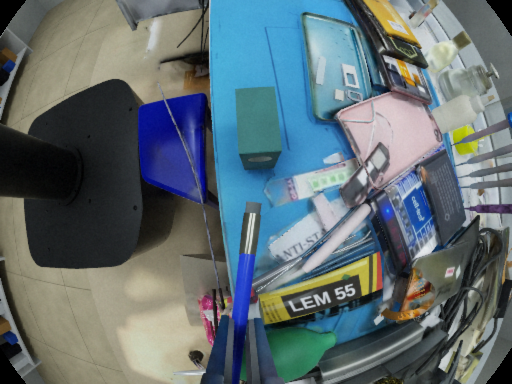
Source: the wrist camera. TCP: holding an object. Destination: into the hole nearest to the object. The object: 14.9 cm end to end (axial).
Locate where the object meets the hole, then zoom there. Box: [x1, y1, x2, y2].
[150, 120, 340, 310]
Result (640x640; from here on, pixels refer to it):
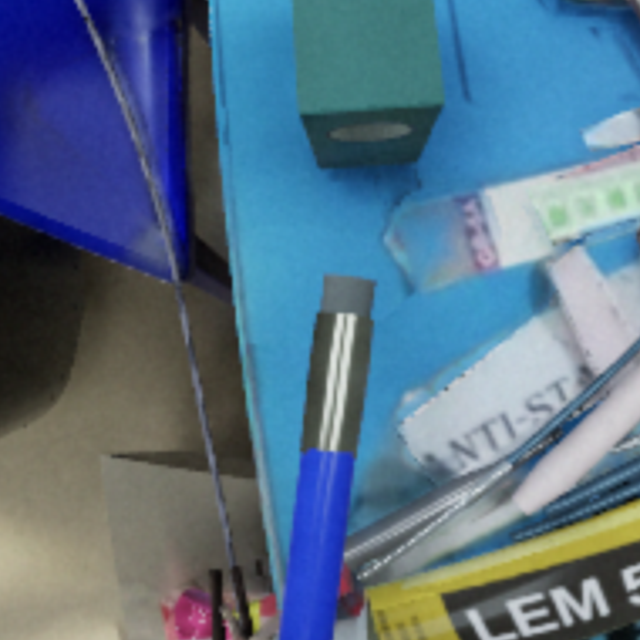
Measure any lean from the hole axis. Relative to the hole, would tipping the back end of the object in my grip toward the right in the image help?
Yes
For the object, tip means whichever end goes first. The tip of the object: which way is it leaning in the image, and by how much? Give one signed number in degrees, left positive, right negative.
-11°
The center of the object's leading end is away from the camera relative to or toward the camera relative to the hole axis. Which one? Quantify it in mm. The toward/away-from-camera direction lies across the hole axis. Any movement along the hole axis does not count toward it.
Can't tell exactly from this view: probably between 20.0 mm toward and 8.0 mm toward. I'd look again from closer, or from another side.
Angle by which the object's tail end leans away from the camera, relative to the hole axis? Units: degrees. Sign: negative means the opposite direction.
-7
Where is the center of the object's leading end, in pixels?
(350, 278)
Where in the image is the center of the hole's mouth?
(371, 132)
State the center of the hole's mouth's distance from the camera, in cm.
13.0 cm
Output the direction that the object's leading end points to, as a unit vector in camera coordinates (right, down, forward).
[0.12, -0.98, 0.18]
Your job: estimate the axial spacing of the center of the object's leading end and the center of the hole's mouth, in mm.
27.1 mm
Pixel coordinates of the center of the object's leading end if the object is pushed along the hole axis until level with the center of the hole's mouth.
(338, 111)
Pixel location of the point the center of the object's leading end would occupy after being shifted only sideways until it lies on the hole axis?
(382, 277)
